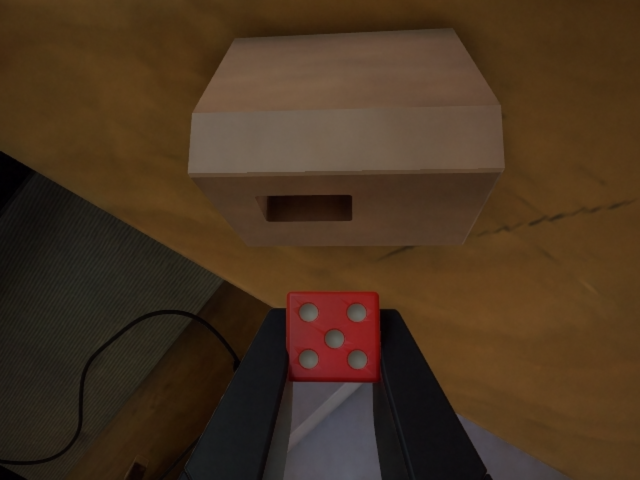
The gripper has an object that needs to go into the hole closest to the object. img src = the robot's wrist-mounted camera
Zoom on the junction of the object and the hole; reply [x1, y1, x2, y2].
[190, 70, 530, 410]
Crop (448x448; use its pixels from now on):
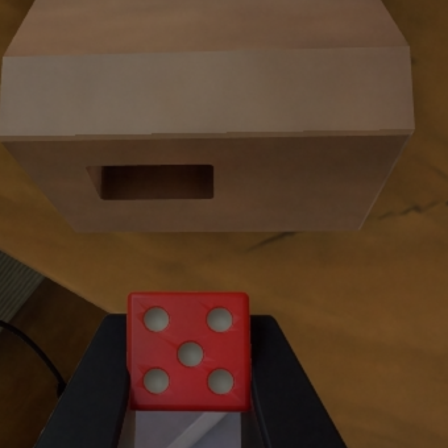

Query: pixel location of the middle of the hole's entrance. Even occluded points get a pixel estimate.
(153, 183)

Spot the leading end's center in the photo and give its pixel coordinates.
(188, 298)

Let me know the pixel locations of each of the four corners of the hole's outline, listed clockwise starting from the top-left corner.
(80, 165), (212, 164), (217, 198), (101, 200)

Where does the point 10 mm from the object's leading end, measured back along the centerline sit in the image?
(188, 374)

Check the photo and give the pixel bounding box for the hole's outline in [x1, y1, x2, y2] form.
[80, 164, 217, 200]

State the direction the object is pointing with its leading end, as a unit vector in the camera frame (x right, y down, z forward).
[0.01, -0.98, 0.22]

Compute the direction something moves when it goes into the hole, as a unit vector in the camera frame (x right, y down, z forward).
[0.02, -0.97, 0.25]

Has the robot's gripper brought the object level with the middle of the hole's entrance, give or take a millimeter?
No

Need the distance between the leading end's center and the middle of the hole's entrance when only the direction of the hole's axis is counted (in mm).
19 mm

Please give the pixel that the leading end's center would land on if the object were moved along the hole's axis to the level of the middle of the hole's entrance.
(190, 160)

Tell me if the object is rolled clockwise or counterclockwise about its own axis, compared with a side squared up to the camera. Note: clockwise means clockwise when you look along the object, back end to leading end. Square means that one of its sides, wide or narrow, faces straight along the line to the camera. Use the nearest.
Counterclockwise

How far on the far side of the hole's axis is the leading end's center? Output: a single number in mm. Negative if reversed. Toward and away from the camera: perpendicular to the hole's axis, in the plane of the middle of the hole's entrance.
-11

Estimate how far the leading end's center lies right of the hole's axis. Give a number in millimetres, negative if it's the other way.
5

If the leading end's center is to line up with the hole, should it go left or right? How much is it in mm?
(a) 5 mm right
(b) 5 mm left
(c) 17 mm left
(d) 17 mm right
b

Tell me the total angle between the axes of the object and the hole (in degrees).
2°
